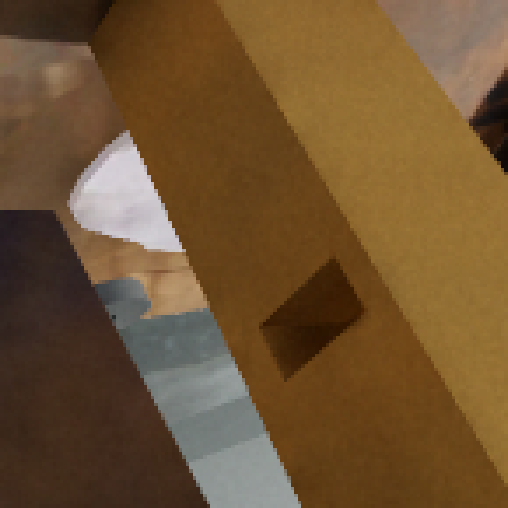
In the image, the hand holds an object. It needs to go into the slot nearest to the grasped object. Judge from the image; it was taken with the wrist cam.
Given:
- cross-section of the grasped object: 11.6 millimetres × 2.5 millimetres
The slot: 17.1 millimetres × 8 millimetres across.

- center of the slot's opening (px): (309, 319)
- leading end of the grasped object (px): (135, 309)
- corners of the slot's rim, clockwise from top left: (258, 327), (334, 255), (366, 311), (285, 382)
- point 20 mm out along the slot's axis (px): (184, 326)
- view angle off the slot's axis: 45 degrees
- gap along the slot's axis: 26.5 mm
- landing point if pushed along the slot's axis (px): (303, 302)
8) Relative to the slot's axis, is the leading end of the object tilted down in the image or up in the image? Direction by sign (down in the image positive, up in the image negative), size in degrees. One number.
-2
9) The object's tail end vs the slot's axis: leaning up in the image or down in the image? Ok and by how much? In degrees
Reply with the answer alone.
down, 2 degrees
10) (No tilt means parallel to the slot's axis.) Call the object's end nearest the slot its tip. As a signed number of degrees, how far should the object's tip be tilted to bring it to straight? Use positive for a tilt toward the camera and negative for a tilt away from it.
+9°
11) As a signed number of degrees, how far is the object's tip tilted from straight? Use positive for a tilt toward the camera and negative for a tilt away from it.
-9°
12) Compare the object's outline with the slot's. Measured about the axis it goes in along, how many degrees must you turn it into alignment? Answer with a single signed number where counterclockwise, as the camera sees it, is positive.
+6 degrees
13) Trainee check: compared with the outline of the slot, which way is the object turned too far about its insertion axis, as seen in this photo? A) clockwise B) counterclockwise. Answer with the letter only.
A
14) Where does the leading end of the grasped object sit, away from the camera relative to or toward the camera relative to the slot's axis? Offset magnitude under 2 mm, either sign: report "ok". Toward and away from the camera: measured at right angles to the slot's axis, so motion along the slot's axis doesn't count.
ok
